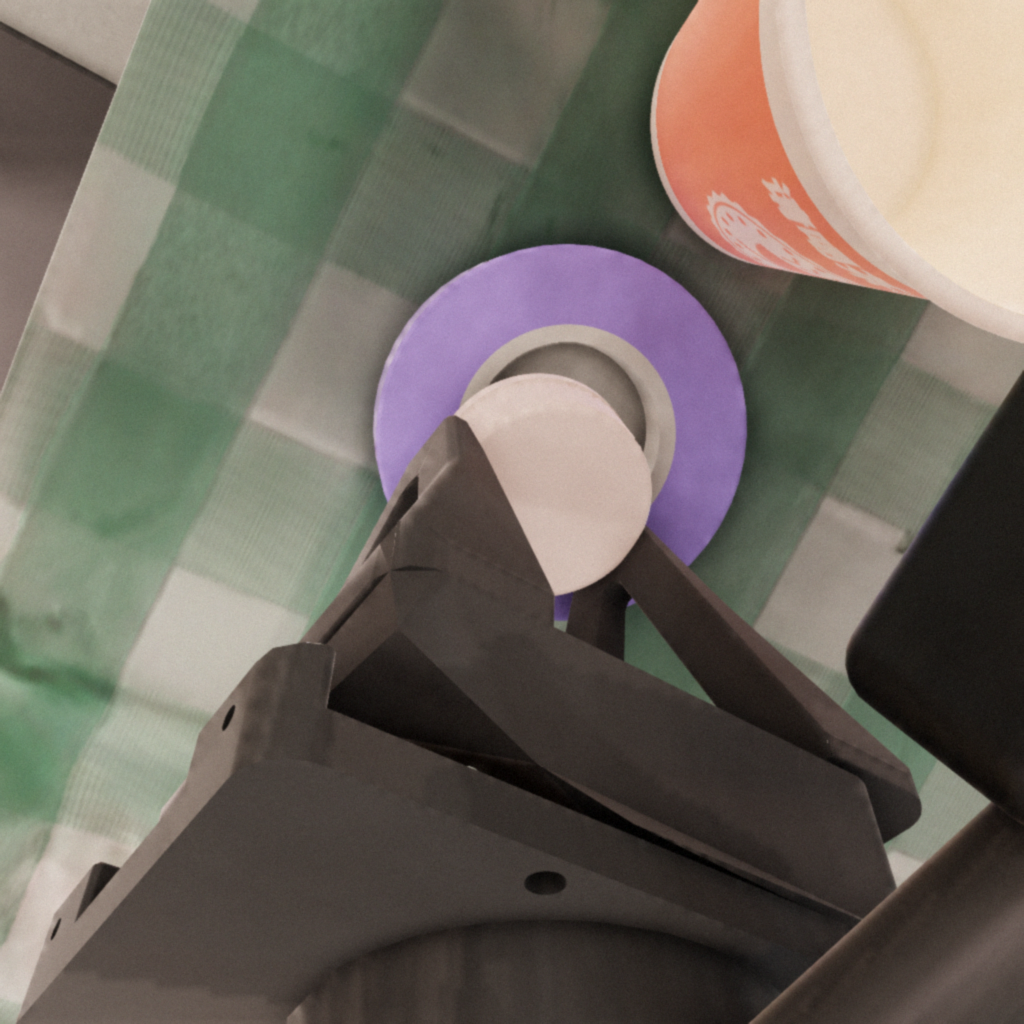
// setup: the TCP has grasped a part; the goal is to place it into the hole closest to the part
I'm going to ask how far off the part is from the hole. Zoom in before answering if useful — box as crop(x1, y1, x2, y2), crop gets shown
crop(290, 240, 760, 710)
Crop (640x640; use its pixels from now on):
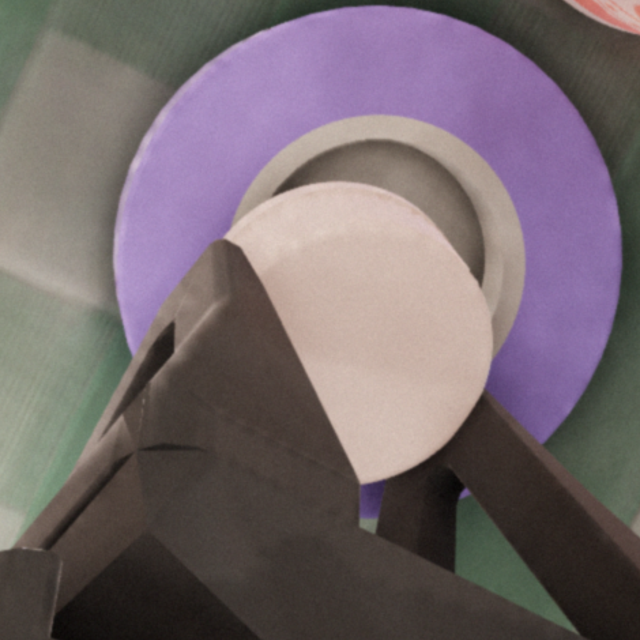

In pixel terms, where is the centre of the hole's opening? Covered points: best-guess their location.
(377, 270)

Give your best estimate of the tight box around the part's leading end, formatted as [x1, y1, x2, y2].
[193, 181, 461, 439]

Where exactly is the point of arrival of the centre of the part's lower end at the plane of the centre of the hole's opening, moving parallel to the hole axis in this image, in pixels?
(311, 299)

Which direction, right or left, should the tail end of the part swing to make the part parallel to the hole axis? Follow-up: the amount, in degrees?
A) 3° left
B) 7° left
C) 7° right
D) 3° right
A

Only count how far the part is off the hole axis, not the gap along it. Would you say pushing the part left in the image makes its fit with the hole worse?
Yes

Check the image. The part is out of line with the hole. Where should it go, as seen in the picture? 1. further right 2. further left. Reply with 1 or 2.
1

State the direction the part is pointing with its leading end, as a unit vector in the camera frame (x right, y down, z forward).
[-0.20, -0.39, 0.90]

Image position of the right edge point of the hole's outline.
(503, 268)

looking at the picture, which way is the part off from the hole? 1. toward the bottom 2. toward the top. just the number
1

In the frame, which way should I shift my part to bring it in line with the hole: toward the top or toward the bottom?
top

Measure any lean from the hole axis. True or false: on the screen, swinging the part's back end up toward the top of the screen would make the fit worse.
False

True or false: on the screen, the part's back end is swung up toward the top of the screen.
False

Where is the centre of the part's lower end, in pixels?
(329, 315)

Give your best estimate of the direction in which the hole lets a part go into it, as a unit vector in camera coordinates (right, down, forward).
[-0.15, -0.18, 0.97]
